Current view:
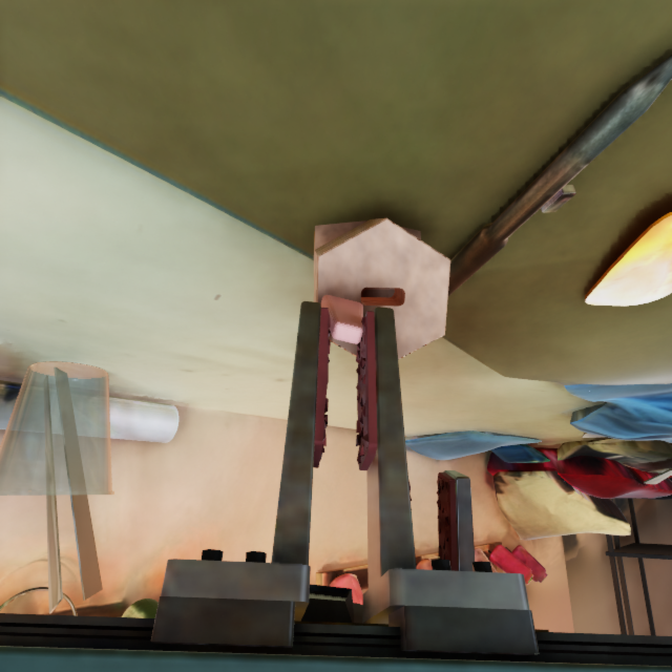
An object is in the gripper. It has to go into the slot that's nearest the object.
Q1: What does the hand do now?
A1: Tilt the object's back end 4 deg up in the image, pivoting on its leading end. Turn it 13 deg counterclockwise, as seen from its back end. Move the object 13.9 mm right and 2.3 mm up in the image. Then slide it straight in.
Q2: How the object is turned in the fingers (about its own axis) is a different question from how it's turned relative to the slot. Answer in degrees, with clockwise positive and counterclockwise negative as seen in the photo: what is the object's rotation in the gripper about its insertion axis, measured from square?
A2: +9°
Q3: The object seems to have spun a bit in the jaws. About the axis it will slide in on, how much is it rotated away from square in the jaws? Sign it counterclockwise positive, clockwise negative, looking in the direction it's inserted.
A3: -9°
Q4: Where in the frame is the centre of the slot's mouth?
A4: (382, 296)
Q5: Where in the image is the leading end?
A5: (341, 304)
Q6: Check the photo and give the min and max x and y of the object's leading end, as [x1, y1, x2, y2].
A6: [320, 294, 362, 315]
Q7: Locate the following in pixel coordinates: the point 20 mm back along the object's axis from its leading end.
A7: (344, 320)
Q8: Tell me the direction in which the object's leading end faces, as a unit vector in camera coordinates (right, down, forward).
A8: [-0.03, -0.29, 0.96]
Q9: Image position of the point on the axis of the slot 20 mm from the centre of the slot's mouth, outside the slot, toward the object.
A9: (393, 306)
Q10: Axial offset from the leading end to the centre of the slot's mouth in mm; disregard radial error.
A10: Can't tell exactly from nearly end-on: probably 0 to 12 mm. A look from the side would help.
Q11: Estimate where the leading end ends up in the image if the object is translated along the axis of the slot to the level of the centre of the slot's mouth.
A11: (341, 303)
